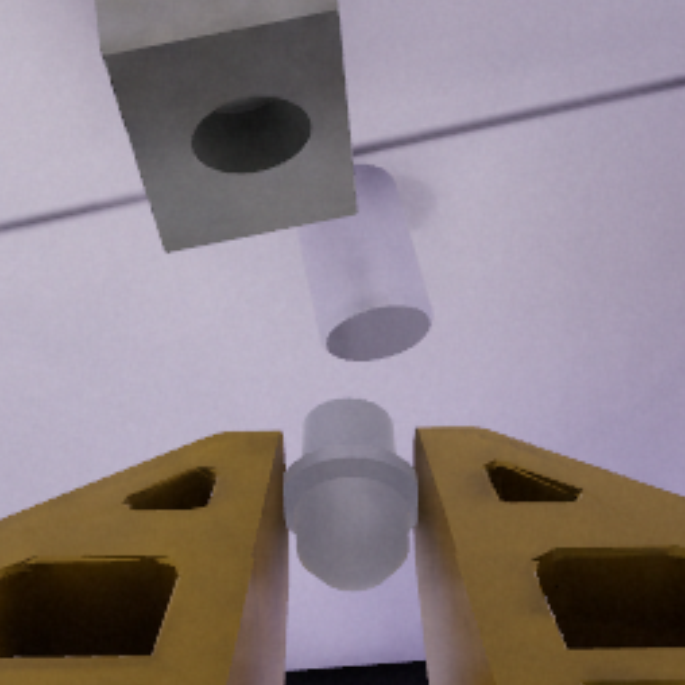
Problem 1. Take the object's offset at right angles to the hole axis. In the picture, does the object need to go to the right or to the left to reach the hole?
It needs to go to the left.
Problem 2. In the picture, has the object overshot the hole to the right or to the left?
It has overshot to the right.
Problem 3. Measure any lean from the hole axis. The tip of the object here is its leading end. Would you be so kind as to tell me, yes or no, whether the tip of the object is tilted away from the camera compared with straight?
Yes
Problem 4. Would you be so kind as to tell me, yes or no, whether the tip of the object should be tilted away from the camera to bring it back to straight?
No
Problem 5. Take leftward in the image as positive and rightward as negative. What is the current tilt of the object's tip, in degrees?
-8°
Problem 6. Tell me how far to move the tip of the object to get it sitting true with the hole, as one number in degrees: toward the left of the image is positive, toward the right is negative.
8°
